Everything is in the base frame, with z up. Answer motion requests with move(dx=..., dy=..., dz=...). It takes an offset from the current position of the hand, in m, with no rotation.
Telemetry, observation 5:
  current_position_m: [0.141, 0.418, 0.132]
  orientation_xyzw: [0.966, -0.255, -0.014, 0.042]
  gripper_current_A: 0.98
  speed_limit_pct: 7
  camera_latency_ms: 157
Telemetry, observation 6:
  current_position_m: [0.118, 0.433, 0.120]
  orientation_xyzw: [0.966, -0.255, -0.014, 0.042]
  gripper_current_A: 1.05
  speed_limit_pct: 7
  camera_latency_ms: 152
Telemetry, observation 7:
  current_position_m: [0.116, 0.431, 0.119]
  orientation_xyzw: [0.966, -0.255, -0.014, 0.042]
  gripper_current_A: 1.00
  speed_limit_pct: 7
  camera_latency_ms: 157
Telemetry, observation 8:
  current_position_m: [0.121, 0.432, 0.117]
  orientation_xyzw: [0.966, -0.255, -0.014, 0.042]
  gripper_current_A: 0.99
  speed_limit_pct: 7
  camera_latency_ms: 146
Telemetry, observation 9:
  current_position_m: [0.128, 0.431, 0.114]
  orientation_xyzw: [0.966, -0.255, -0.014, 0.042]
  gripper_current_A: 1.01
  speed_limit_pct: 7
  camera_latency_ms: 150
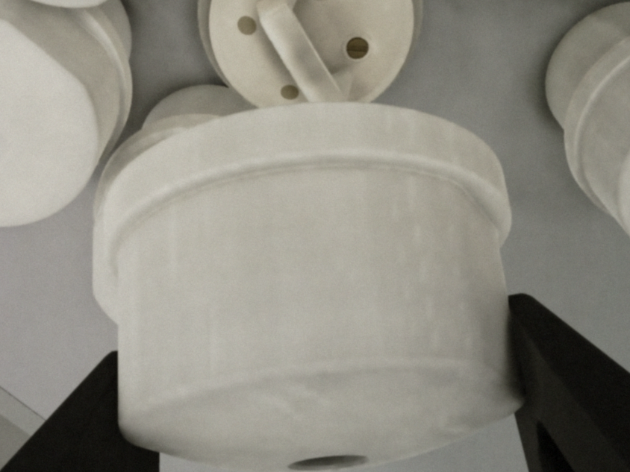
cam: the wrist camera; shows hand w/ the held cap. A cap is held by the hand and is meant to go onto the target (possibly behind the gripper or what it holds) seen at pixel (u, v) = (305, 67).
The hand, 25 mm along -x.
move(dx=-0.025, dy=0.000, dz=0.000)

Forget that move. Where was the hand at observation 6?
[0.118, 0.433, 0.120]
